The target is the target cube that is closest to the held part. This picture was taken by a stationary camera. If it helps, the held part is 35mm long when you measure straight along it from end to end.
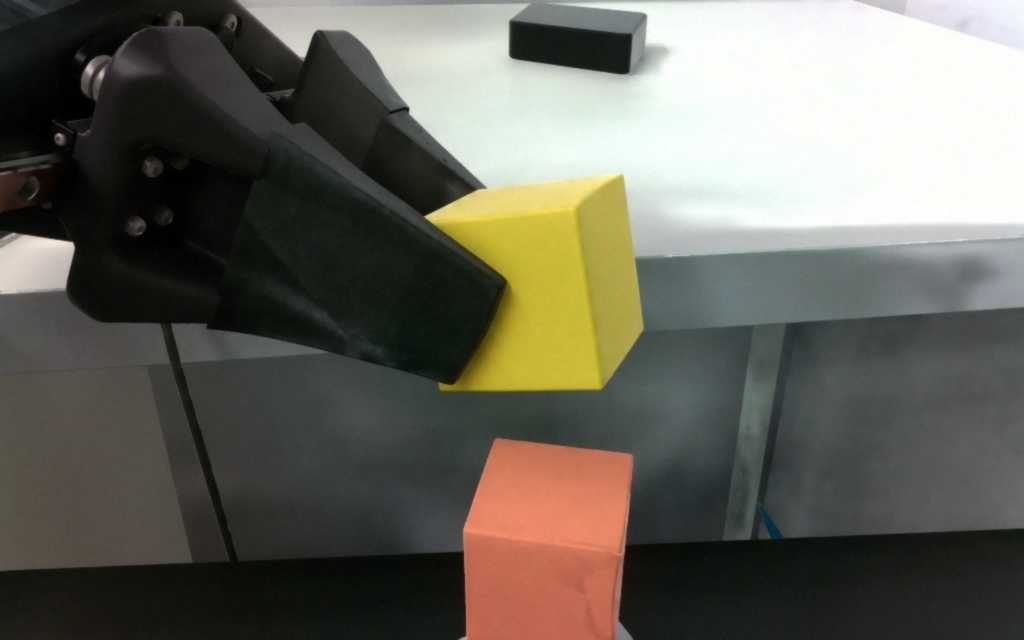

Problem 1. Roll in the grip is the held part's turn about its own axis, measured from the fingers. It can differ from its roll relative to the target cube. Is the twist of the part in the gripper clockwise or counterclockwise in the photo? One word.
clockwise

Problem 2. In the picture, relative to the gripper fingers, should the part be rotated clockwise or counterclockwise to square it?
It should be rotated counterclockwise.

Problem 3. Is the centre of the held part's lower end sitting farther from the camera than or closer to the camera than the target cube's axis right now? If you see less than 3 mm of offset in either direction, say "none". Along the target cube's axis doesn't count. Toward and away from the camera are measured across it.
none

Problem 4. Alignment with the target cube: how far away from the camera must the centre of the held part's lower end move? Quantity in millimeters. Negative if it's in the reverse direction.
1.8

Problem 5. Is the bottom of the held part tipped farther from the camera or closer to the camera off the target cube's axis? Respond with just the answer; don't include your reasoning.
Closer

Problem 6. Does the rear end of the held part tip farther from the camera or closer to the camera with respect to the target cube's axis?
Farther

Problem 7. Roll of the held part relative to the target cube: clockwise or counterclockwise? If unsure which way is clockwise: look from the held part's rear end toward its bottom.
Clockwise

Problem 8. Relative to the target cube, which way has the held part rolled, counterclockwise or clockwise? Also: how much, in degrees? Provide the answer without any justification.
Clockwise, 10°

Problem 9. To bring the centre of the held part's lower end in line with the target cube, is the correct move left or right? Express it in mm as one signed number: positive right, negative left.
2.4

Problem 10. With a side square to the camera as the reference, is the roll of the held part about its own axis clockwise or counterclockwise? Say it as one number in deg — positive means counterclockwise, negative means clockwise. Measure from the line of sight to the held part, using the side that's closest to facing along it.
-22

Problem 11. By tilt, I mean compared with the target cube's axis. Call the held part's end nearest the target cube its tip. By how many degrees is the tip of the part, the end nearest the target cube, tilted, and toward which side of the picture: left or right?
10° to the right

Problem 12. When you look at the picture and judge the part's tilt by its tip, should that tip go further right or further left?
The tip should go further left.

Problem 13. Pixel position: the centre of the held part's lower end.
(546, 360)

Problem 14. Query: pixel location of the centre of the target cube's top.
(553, 488)

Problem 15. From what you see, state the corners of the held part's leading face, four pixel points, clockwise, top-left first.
(438, 393), (502, 335), (644, 330), (603, 392)

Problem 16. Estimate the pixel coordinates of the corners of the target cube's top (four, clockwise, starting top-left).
(493, 436), (634, 452), (624, 552), (461, 530)

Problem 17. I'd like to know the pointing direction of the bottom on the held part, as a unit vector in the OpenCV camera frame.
[0.16, 0.95, 0.28]

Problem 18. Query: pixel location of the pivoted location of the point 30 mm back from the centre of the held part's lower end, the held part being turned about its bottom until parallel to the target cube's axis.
(550, 227)

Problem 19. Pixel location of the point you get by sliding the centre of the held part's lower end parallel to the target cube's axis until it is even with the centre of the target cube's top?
(542, 493)
